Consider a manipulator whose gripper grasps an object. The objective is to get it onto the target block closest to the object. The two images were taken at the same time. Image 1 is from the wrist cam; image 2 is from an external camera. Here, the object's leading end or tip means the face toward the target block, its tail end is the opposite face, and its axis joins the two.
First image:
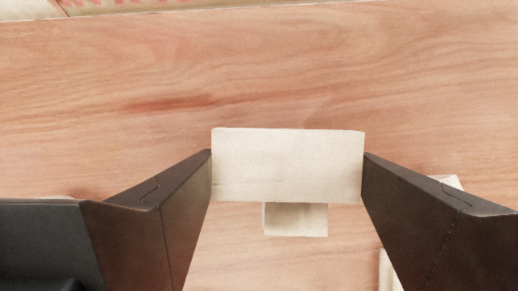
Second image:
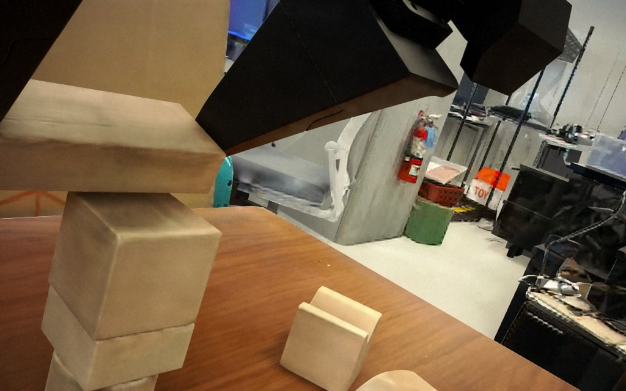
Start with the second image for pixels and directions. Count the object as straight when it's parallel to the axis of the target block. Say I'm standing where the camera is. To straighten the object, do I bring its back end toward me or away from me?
Away
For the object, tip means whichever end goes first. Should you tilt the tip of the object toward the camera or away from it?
toward
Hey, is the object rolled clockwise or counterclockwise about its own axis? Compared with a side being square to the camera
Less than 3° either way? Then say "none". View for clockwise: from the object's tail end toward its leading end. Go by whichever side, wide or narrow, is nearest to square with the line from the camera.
counterclockwise
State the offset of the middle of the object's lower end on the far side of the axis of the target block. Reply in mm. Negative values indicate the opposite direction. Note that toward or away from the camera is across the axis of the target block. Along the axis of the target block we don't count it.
13.2
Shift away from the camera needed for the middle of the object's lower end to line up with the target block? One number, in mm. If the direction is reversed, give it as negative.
-13.2
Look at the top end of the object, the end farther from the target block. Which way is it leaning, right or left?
Right
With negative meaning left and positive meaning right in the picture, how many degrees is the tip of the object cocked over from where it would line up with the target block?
-7°
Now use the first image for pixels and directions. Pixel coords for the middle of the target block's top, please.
(296, 204)
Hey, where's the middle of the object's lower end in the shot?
(283, 161)
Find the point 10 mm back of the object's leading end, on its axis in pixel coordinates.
(286, 165)
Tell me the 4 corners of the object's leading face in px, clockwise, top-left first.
(216, 127), (352, 130), (348, 193), (216, 191)
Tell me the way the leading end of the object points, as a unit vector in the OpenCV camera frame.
[-0.01, -0.12, 0.99]
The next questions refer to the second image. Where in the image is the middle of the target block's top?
(146, 210)
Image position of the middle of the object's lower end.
(93, 160)
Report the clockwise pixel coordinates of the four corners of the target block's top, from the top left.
(65, 186), (166, 189), (225, 233), (120, 237)
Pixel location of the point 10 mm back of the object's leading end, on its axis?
(104, 129)
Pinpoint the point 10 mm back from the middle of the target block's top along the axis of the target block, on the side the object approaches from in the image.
(155, 174)
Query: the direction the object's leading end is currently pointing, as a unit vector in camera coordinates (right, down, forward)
[-0.46, 0.80, 0.39]
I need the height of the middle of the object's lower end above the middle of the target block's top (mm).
5.8 mm
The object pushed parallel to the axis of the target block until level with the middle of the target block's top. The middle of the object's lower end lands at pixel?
(88, 180)
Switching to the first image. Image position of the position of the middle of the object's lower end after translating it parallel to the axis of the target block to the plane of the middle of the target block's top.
(282, 161)
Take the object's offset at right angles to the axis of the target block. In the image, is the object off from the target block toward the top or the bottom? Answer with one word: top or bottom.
top
